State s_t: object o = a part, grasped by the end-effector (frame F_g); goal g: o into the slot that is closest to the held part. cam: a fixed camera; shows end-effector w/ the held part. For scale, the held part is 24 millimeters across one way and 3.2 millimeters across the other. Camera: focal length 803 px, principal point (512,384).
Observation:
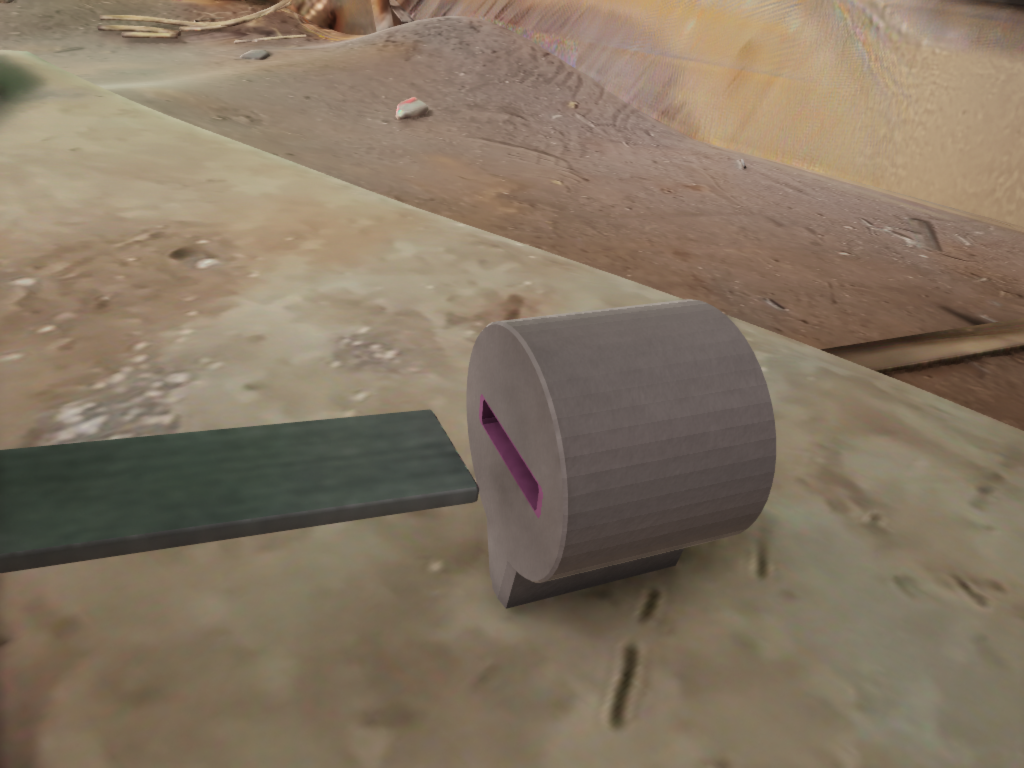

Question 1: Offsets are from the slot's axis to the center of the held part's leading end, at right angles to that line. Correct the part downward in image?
Yes

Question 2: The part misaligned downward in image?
No

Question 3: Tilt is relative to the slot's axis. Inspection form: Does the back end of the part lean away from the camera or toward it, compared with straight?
The back end leans 5° toward the camera.

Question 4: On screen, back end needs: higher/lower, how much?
Lower, 3°
